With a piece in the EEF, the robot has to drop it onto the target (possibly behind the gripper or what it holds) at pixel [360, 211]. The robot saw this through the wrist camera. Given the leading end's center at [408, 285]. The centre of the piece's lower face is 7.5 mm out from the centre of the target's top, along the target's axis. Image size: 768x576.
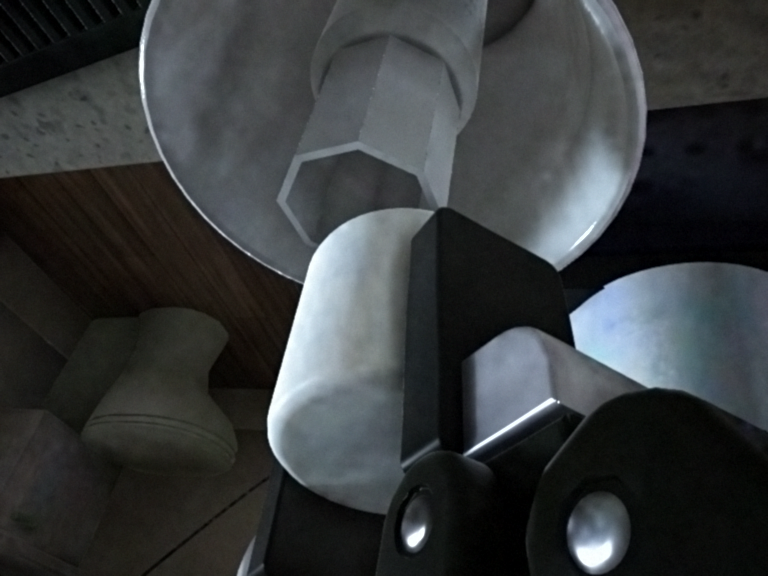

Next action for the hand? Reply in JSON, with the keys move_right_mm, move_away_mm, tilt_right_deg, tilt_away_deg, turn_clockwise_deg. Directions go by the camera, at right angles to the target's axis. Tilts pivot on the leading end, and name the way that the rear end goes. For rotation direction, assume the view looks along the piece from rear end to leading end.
{"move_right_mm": -10.7, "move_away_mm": -7.6, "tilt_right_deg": -2, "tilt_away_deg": 9, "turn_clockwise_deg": 0}
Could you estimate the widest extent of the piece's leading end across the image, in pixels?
197
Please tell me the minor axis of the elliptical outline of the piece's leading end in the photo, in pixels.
147
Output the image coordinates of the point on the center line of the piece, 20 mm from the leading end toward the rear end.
[398, 375]
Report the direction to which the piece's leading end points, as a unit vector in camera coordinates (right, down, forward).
[0.10, -0.67, 0.74]
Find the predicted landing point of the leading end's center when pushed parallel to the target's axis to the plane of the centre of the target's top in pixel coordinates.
[413, 253]
